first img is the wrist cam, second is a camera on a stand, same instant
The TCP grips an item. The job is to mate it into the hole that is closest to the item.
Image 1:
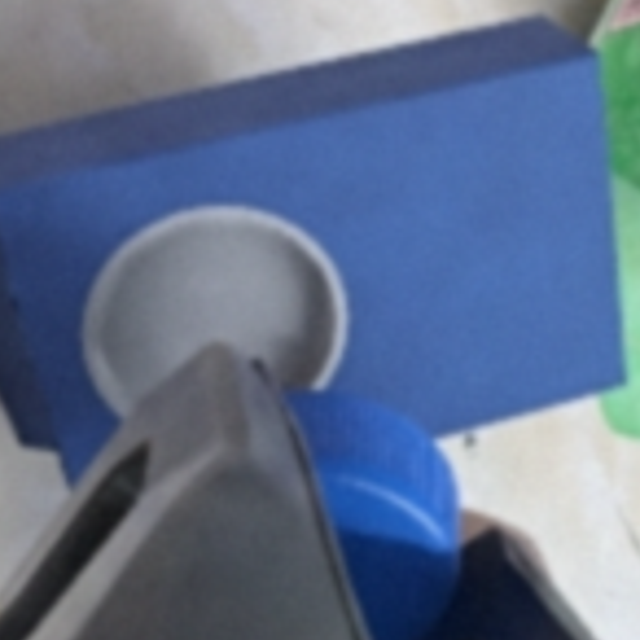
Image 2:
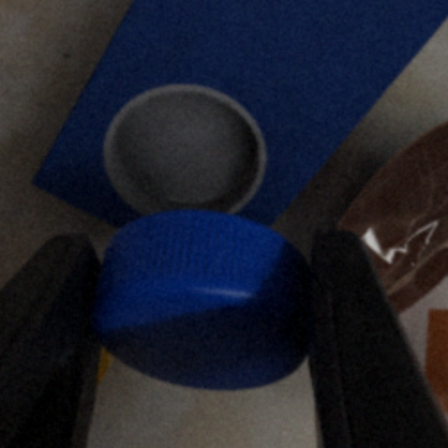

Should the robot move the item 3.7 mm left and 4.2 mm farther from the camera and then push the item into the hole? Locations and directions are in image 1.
Not yet. That move goes the wrong way. Swing the item's rear end 17° right and 3° closer to the camera, pivoting on its leading end. Shift the item 3.7 mm left and 4.2 mm closer to the camera. Then slide it straight in.
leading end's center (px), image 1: (314, 504)
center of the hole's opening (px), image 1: (216, 332)
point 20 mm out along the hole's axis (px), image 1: (243, 411)
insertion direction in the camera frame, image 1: [-0.26, -0.34, 0.90]
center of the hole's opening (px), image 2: (184, 159)
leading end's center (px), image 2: (205, 273)
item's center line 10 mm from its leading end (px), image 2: (197, 340)
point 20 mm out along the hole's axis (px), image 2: (176, 218)
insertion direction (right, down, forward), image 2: [0.07, -0.44, 0.89]
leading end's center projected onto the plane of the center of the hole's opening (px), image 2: (210, 153)
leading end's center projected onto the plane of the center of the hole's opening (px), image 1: (254, 350)
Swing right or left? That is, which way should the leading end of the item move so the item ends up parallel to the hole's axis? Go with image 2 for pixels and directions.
left
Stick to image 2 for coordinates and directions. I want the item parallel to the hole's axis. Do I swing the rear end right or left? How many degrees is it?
right, 3°
